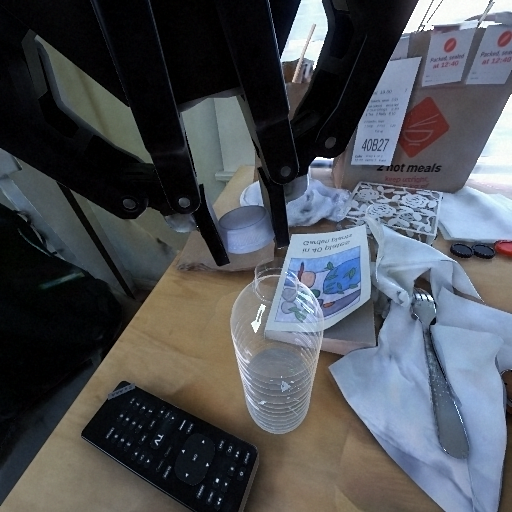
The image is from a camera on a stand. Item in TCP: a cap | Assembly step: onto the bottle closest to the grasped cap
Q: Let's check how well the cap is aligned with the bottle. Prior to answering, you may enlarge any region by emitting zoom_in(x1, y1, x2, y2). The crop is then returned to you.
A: zoom_in(190, 190, 330, 330)
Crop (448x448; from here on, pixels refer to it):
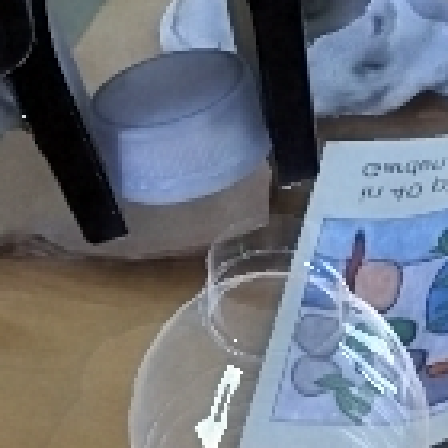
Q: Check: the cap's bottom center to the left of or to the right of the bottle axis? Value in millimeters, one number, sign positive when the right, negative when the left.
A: -13
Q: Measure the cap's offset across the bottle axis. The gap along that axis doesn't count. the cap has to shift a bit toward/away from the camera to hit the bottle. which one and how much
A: toward, 5 mm
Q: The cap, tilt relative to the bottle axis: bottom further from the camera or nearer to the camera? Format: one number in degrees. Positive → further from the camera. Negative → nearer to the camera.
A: -6
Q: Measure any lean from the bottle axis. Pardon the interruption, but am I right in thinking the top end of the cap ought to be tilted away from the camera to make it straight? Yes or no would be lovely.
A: No
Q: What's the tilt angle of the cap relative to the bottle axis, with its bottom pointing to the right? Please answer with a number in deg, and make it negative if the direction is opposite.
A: 10
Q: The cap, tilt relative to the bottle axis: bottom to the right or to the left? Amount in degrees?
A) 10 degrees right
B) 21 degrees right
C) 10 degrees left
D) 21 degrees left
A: A
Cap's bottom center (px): [187, 151]
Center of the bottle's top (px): [275, 297]
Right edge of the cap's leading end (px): [274, 133]
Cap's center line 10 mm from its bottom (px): [171, 97]
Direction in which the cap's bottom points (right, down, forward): [0.23, 0.79, 0.56]
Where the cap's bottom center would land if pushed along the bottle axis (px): [200, 282]
